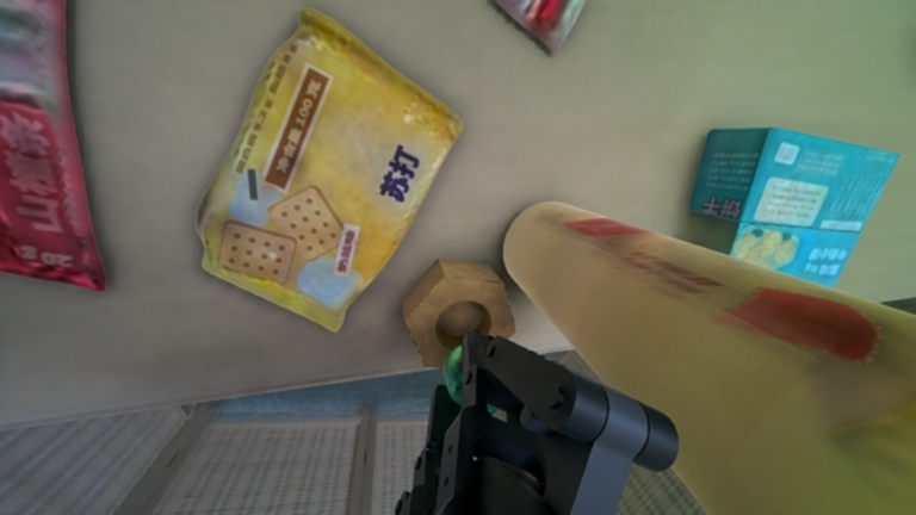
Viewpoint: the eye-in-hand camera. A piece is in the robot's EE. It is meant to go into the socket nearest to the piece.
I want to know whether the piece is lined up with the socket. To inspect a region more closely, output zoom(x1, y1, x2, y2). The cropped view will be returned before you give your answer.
zoom(400, 290, 530, 420)
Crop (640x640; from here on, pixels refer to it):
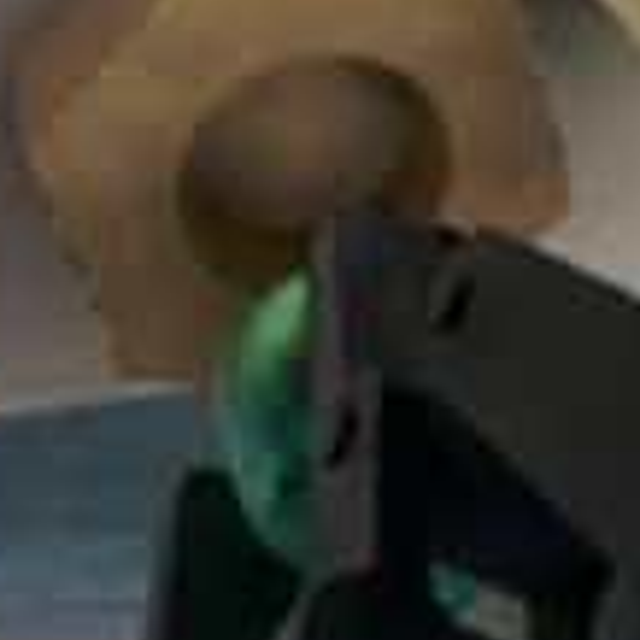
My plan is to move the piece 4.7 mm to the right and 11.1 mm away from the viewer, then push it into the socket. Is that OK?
No. That move goes the wrong way. Shift the piece 4.7 mm to the right and 11.1 mm toward the viewer. Then push it straight in.
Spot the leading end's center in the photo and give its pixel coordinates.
(347, 368)
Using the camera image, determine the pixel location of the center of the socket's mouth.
(315, 180)
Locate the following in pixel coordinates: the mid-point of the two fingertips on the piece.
(331, 426)
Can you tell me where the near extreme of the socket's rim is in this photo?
(271, 63)
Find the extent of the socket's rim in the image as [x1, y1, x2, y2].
[175, 52, 451, 302]
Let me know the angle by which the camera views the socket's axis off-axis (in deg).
34 degrees
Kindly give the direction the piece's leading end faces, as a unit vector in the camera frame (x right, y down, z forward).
[-0.20, -0.33, 0.92]
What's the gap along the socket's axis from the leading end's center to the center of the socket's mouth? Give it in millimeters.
21.4 mm
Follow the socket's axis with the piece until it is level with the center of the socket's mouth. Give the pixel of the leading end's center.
(308, 262)
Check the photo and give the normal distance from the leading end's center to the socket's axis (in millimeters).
12.1 mm
